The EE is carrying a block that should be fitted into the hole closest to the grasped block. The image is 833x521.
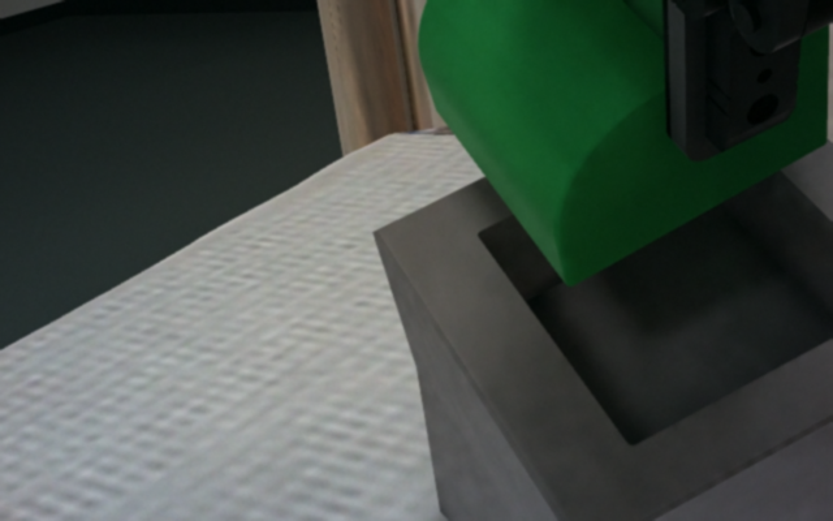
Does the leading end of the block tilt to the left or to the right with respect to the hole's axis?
Right
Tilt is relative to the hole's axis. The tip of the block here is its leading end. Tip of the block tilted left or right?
Right
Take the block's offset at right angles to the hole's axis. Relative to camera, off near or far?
Far
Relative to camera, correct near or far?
Near
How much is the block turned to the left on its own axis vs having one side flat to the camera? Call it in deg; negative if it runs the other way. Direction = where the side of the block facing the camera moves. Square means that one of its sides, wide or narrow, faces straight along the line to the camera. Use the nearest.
-24
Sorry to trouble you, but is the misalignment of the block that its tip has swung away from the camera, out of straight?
Yes
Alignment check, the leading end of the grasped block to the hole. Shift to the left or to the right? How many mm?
11 mm right
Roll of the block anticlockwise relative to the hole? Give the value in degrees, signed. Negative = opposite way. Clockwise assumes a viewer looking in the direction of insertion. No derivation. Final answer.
0
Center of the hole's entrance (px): (679, 263)
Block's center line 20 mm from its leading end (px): (609, 59)
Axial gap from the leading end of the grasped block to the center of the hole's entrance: 9 mm
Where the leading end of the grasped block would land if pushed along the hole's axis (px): (622, 152)
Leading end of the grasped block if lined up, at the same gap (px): (678, 235)
